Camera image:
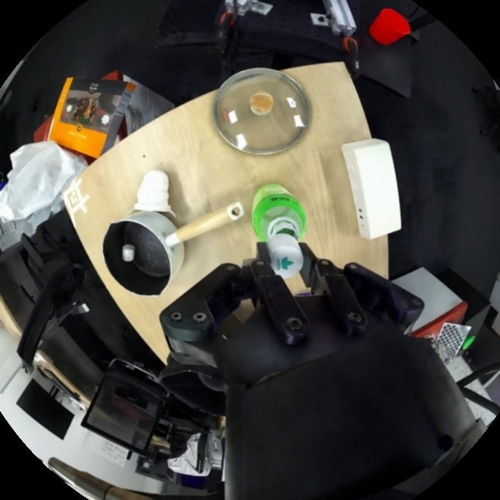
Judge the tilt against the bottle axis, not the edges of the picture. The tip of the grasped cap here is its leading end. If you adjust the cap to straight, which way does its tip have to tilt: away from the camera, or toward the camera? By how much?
Away from the camera, 9 degrees
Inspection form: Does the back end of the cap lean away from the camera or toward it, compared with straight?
The back end leans 9° away from the camera.
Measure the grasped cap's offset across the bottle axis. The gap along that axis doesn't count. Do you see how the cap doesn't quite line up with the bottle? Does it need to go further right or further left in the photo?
It needs to go further right.
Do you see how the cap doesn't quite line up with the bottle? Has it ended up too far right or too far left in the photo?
It's ended up too far left.
